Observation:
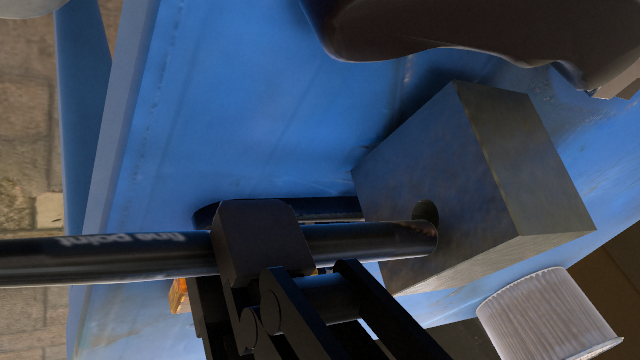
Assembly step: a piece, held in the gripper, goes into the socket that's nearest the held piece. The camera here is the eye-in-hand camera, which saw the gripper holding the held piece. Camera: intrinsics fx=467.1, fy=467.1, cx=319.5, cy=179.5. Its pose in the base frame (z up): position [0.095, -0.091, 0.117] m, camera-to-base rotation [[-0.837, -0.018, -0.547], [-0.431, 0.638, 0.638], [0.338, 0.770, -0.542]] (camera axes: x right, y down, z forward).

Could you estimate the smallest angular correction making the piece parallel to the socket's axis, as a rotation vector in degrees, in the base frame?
[0, 0, 0]
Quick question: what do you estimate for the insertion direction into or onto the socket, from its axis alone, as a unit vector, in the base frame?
[-1.00, 0.00, 0.00]
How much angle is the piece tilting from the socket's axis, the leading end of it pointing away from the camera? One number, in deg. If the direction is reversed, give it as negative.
+0.1
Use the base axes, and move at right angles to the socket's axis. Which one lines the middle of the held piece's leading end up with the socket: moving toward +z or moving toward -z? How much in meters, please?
0.0065 m -z
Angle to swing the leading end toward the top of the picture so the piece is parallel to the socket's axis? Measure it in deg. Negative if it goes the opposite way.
+0.5
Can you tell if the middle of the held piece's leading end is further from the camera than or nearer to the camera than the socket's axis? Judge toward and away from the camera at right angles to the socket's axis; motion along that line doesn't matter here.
nearer
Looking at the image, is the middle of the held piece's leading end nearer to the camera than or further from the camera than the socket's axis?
nearer
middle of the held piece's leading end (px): [427, 237]
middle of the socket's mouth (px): [424, 218]
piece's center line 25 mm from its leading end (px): [363, 241]
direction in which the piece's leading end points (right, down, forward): [0.84, 0.03, 0.55]
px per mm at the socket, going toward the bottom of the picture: 3.2
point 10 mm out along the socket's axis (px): [401, 219]
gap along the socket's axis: 0.0024 m
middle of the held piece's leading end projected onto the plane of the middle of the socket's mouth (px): [432, 237]
